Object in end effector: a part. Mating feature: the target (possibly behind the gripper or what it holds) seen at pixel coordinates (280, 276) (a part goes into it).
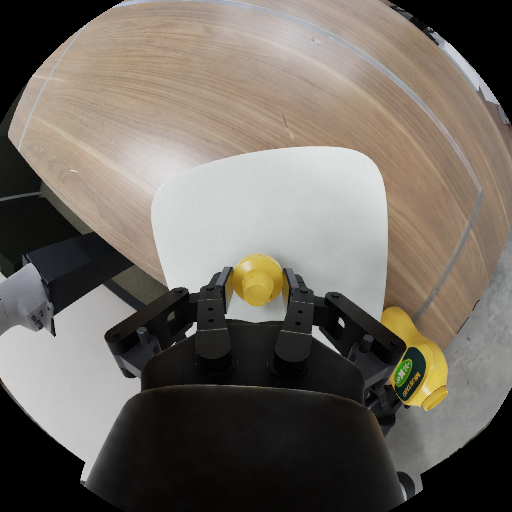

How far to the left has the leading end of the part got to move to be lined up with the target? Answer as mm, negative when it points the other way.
-19.2
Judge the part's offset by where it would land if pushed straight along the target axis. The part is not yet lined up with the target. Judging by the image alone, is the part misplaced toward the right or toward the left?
Toward the left
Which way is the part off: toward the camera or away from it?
Toward the camera, 3.7 mm.
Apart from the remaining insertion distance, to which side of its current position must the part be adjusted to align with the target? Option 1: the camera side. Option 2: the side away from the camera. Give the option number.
2
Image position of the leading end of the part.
x=258, y=276
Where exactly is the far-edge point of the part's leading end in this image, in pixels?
x=260, y=298
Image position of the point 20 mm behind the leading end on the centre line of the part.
x=257, y=287
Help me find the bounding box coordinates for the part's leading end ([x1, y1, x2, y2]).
[233, 253, 282, 297]
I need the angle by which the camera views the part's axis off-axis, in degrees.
24
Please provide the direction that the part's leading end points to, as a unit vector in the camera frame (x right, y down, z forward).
[0.04, -0.30, 0.95]
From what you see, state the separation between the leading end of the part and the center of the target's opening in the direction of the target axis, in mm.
5.9
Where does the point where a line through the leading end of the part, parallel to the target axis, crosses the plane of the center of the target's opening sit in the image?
x=258, y=274
